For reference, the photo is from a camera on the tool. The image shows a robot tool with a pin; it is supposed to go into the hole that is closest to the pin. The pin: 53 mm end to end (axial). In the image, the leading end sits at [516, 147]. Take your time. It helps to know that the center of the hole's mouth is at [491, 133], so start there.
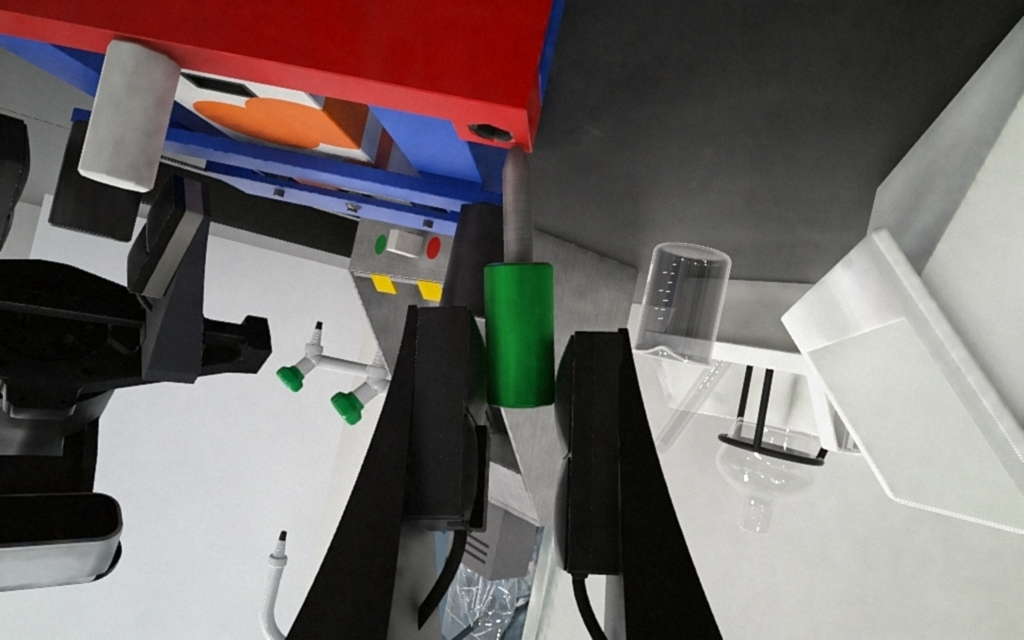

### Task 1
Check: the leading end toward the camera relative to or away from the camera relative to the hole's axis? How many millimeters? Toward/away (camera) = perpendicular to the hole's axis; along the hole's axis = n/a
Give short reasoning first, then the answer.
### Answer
Leading end at [516, 147], hole at [491, 133]
Gap along the axis ≈ 0.7 mm
Pushed straight in, it lands at [517, 143]
Its miss has a component of 3.8 px away from the camera
Scale that way ≈ 1.51 px/mm
Offset = 3.8 / 1.51 = 2.5 mm
Answer: Away, 2.5 mm
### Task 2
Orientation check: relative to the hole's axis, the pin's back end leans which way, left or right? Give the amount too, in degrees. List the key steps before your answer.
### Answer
Leading end at [516, 147]
50 mm back along its center line: [521, 389]
If it were straight, that would be at [463, 385]
The difference has a component of 57.6 px right
At about 4.85 px/mm, that's 57.6 / 4.85 = 11.9 mm
Its back end leans asin(11.9 / 50) = 14° that way, so its leading end points left
Answer: Right, 14°
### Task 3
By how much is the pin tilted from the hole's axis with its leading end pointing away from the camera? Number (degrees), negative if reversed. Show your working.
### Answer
If it were straight, the pin would be seen about 73° from end-on
It's seen about 76° from end-on
Its back end leans 76 - 73 = 3° away from the camera, so its leading end points toward the camera
Answer: -3
